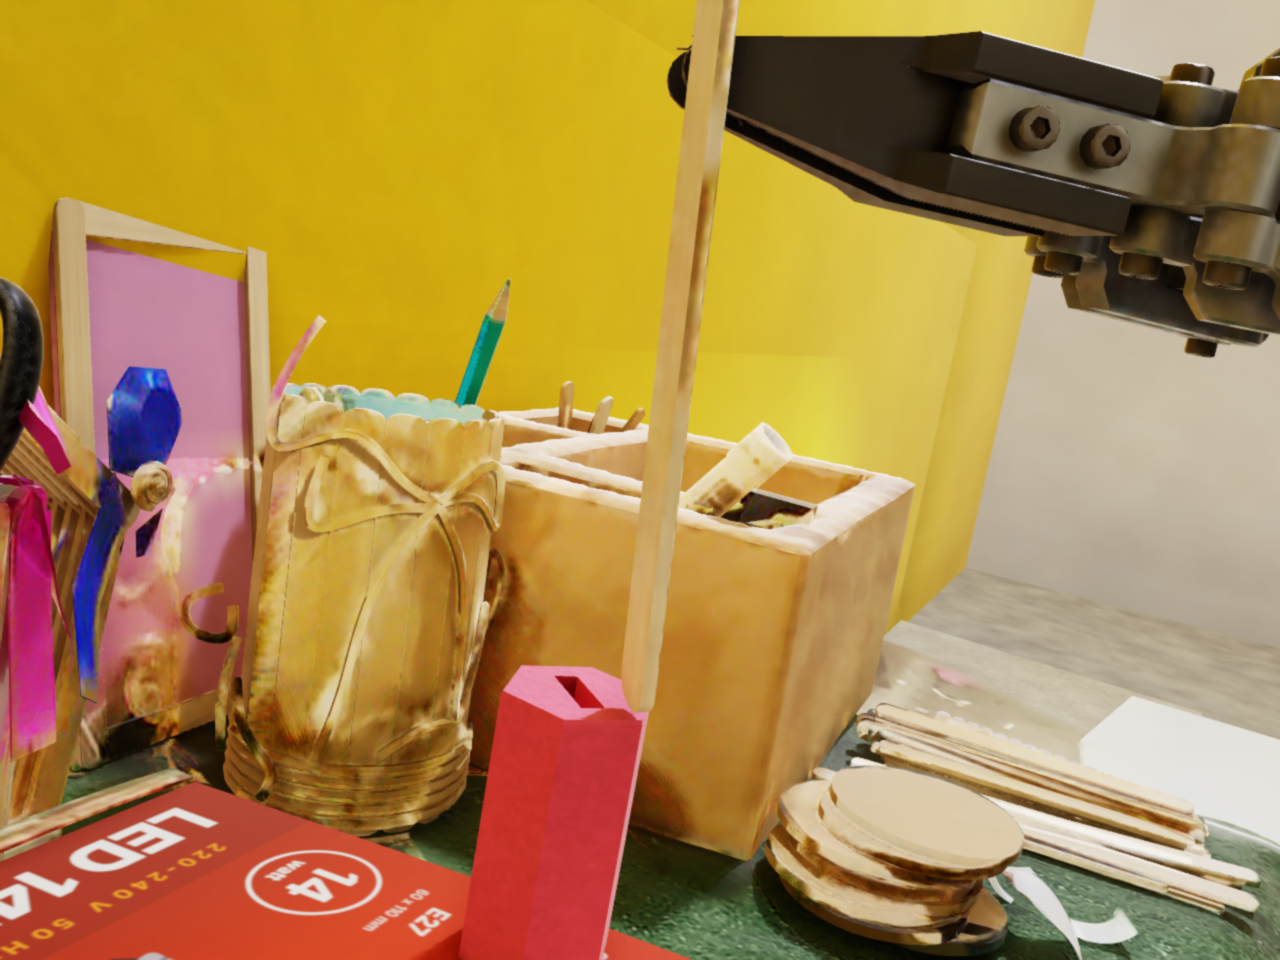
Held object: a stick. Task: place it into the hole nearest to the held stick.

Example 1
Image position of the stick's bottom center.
(635, 704)

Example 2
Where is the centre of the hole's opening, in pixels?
(579, 691)

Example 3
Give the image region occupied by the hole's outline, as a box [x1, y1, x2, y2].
[554, 675, 605, 708]

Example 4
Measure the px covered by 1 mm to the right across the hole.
7.2

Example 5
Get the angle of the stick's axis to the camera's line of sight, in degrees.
65°

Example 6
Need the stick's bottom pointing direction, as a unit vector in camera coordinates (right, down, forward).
[-0.11, 0.96, 0.25]

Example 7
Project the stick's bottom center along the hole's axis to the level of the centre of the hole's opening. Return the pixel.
(633, 717)

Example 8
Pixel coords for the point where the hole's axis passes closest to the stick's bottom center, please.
(581, 679)

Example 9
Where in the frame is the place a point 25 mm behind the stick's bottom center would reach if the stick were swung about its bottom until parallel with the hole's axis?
(668, 525)

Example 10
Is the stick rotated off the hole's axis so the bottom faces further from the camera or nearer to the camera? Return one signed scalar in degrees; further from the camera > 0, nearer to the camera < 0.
5

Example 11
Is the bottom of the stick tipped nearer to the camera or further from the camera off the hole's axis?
Further

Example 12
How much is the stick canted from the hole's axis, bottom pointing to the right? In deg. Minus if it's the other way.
3

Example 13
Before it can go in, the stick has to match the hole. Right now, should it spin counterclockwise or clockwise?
counterclockwise

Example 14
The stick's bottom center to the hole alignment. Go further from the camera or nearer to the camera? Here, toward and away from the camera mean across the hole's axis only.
Further

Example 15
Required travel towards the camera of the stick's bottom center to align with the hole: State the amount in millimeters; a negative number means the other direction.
-5.9
